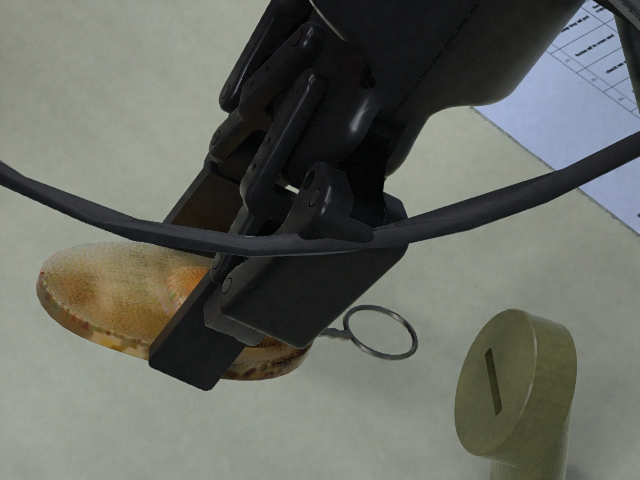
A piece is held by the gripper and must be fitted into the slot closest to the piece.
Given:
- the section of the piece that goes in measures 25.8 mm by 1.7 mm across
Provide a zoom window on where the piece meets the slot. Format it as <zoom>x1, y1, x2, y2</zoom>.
<zoom>310, 190, 600, 480</zoom>
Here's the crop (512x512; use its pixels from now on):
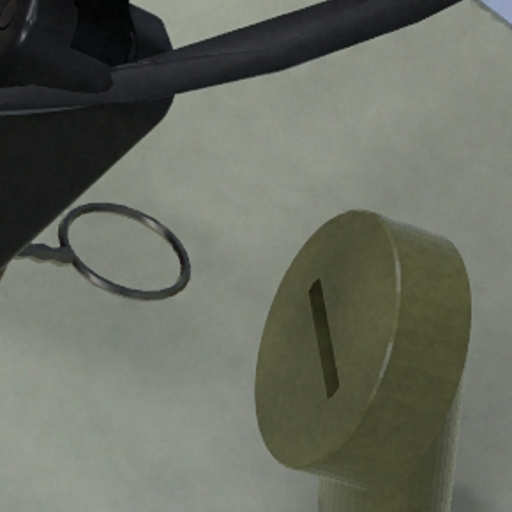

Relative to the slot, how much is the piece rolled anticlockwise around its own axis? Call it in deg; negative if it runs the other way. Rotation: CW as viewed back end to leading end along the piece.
6

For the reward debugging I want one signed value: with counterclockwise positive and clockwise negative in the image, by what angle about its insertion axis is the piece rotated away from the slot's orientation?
6°
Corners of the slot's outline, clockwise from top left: (319, 275), (339, 388), (328, 401), (308, 289)
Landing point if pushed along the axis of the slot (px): (341, 310)
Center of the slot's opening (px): (323, 337)

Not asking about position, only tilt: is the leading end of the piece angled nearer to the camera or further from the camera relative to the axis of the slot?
Nearer

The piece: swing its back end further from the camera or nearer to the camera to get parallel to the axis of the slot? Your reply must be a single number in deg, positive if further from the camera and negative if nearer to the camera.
-5
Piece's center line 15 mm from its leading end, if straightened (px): (118, 240)
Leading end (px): (189, 263)
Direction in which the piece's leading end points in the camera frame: [0.94, 0.18, 0.30]

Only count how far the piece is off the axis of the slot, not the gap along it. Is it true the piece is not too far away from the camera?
Yes
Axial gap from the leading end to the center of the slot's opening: 33 mm
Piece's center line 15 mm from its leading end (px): (113, 249)
